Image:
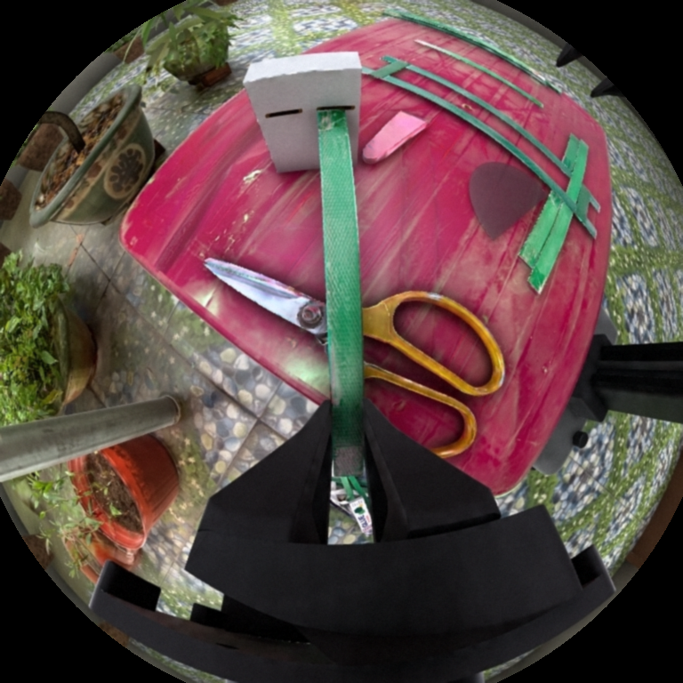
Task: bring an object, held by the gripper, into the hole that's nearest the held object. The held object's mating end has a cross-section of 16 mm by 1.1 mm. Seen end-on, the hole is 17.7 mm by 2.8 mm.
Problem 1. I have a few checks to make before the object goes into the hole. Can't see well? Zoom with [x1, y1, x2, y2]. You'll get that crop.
[270, 90, 370, 190]
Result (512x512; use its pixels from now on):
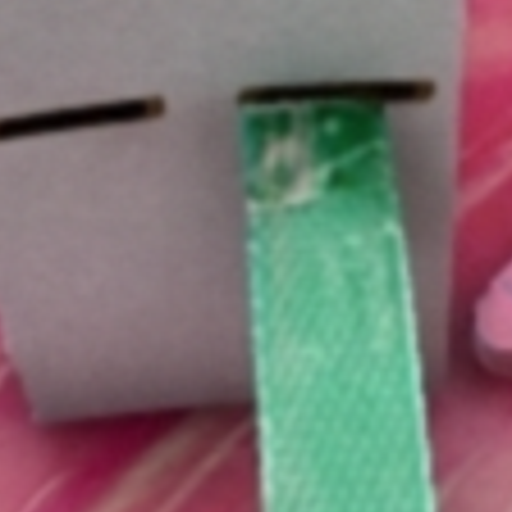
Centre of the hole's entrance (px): (335, 93)
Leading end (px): (312, 104)
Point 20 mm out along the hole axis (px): (342, 195)
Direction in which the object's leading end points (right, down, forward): [-0.05, -1.00, -0.08]
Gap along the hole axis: 1.5 mm
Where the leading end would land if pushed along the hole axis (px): (312, 97)
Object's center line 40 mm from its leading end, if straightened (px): (322, 335)

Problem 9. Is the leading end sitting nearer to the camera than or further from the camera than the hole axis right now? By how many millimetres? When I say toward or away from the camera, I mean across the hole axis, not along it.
Further, 0.5 mm

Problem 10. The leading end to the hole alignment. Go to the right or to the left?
Right

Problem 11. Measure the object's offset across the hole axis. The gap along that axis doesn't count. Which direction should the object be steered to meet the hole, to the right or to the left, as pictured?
It should be steered to the right.

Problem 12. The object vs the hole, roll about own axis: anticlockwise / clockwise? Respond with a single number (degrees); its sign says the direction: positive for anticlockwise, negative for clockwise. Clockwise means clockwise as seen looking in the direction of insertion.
-1.4

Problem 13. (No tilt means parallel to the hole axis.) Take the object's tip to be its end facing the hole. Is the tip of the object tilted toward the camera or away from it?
toward

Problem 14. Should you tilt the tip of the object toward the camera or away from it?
away
